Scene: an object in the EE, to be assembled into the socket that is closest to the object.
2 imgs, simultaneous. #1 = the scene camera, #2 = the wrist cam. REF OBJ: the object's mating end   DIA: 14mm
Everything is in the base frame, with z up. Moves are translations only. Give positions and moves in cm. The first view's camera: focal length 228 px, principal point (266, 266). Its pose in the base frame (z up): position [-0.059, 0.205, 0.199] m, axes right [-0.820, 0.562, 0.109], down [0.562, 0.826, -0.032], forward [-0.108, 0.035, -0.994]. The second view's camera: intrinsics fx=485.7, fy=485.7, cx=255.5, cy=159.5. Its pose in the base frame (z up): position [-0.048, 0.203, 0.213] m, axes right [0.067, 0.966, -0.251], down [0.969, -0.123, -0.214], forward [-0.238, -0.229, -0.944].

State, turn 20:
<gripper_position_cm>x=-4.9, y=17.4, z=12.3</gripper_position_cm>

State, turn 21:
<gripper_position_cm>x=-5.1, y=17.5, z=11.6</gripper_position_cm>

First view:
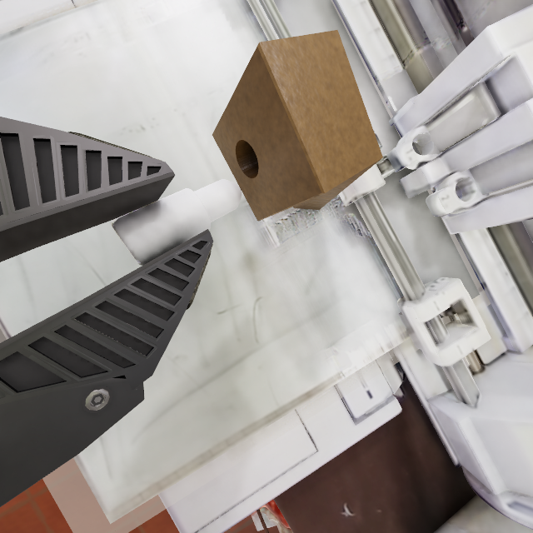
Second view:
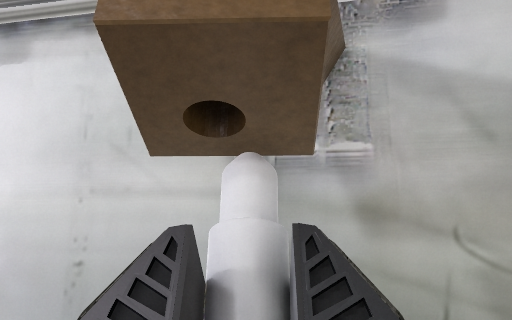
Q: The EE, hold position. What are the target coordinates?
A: x=-5.1, y=17.5, z=11.6
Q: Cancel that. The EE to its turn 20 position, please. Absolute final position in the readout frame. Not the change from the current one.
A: x=-4.9, y=17.4, z=12.3
